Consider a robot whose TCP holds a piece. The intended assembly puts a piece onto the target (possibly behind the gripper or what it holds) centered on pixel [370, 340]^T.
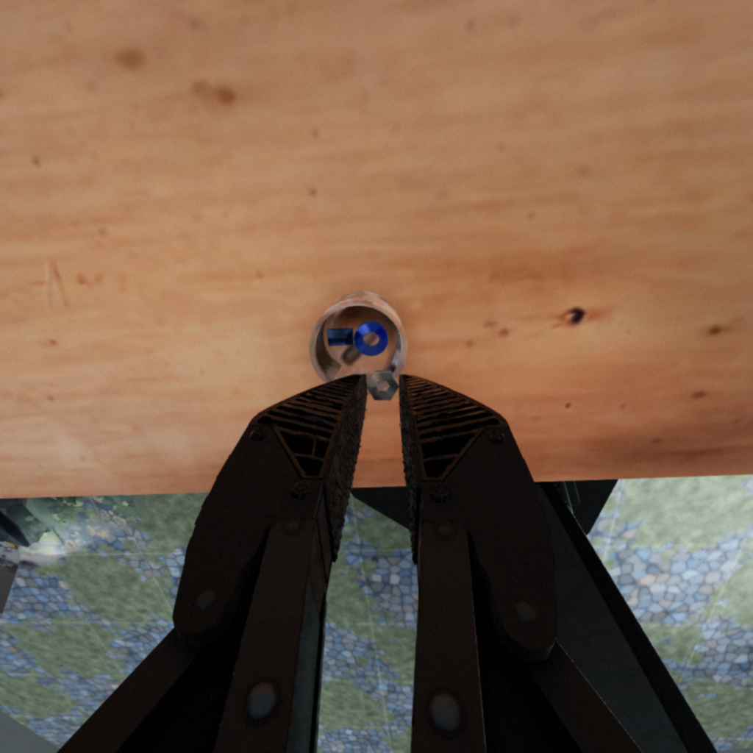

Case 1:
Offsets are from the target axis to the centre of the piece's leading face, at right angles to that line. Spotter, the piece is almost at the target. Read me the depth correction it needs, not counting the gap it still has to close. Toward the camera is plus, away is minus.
+9.7 mm
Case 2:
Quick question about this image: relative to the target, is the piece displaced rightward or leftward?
It's displaced rightward.
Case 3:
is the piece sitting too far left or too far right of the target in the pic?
too far right
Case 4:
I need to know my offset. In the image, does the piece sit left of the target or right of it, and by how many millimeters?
Right of it, 8.4 mm
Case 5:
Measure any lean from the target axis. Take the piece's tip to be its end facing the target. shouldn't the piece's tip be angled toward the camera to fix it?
yes
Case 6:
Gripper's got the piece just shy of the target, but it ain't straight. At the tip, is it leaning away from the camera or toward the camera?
Away
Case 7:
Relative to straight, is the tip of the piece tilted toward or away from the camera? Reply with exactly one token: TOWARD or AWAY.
AWAY
